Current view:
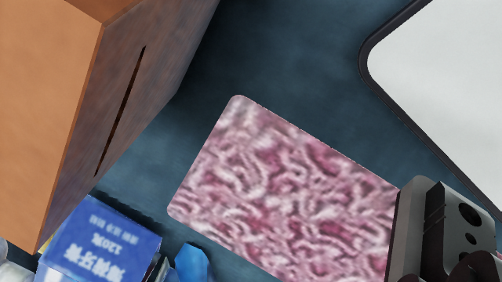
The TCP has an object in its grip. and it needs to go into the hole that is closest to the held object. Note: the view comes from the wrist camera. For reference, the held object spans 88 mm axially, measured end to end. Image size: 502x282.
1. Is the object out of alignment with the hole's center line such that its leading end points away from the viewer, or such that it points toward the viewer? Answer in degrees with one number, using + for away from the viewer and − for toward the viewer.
-1
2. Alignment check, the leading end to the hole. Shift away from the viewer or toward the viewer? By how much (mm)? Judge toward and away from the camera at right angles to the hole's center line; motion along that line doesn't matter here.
12 mm away
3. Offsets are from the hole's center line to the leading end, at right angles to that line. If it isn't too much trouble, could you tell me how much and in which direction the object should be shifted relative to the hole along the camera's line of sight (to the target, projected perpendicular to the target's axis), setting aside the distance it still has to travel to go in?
12 mm away from the camera
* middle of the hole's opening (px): (118, 117)
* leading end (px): (195, 158)
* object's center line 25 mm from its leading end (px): (268, 202)
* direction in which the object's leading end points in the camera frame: [-0.85, -0.52, -0.05]
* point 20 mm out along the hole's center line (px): (173, 150)
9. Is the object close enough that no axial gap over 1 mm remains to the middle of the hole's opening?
no
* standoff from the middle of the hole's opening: 28 mm
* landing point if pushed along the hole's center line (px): (114, 108)
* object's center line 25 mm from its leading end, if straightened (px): (268, 202)
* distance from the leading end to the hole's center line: 12 mm
